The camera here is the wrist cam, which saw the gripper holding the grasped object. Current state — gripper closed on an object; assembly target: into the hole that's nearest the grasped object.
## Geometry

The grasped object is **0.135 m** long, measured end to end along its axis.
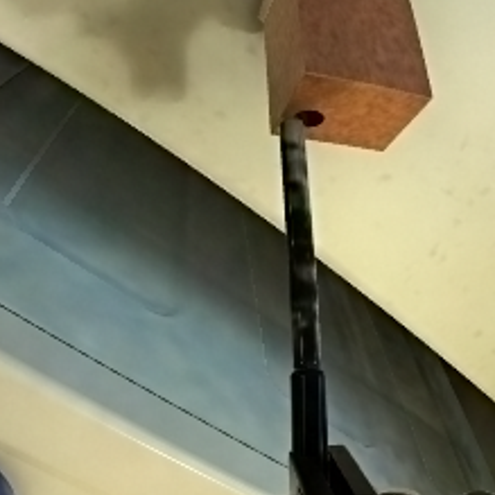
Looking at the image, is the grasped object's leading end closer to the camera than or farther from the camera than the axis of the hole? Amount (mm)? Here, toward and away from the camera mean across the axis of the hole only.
4.2 mm closer
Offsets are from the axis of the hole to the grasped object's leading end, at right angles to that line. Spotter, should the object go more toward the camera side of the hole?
No
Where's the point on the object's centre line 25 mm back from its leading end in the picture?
(296, 187)
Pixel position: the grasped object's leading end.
(291, 122)
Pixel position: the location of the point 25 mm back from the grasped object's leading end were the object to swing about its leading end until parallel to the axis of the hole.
(295, 187)
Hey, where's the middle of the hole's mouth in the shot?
(308, 119)
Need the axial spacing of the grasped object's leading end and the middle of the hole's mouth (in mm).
3.9
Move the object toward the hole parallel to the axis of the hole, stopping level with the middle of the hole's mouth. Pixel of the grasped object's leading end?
(290, 113)
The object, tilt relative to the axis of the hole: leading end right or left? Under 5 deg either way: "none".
none
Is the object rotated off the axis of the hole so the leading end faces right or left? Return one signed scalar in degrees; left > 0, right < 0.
1
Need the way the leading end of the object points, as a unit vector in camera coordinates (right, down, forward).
[-0.02, -0.99, 0.16]
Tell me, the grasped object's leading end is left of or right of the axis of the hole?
Left
